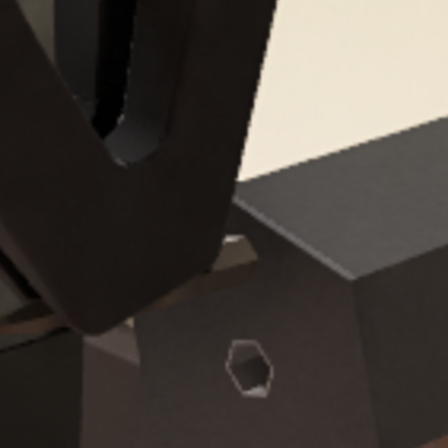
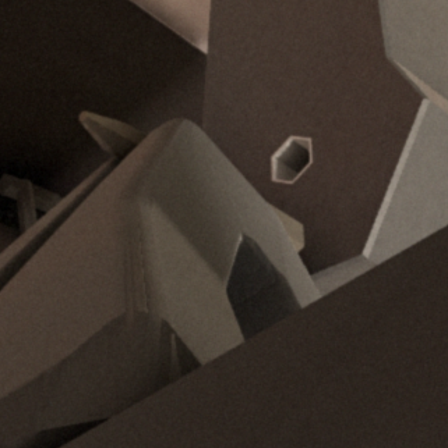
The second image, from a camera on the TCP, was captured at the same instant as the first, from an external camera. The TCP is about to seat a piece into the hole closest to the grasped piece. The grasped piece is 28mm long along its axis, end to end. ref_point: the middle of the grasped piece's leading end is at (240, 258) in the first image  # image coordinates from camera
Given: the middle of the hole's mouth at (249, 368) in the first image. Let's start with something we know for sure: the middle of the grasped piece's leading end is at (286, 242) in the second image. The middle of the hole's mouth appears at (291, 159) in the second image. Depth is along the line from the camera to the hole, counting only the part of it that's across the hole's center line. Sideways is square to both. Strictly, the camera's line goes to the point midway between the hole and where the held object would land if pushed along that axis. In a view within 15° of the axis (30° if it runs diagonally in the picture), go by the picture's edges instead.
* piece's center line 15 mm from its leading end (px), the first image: (111, 294)
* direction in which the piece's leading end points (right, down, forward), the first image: [0.60, -0.20, 0.77]
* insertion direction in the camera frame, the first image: [0.58, -0.24, 0.78]
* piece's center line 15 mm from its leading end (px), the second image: (183, 178)
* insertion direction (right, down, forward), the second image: [0.63, 0.43, 0.65]
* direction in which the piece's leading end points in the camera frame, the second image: [0.60, 0.42, 0.68]
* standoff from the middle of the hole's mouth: 3 mm
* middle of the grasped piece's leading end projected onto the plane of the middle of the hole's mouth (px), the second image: (307, 254)
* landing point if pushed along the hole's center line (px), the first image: (264, 250)

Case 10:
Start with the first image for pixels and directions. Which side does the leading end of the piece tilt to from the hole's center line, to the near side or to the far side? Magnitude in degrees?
0°

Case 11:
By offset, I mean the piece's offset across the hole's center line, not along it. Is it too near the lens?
Yes

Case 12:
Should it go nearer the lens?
No

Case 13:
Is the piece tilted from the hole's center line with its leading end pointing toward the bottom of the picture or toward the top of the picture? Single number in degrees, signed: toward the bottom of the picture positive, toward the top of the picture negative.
3

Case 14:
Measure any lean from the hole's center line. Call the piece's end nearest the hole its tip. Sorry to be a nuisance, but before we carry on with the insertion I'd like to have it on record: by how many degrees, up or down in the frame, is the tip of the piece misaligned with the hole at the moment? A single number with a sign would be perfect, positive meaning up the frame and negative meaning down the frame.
-3°

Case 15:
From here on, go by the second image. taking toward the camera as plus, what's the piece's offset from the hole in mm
+9 mm

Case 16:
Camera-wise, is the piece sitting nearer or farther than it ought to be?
nearer

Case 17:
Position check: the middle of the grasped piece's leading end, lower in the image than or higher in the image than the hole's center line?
lower

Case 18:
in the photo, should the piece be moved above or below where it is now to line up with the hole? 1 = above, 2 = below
1
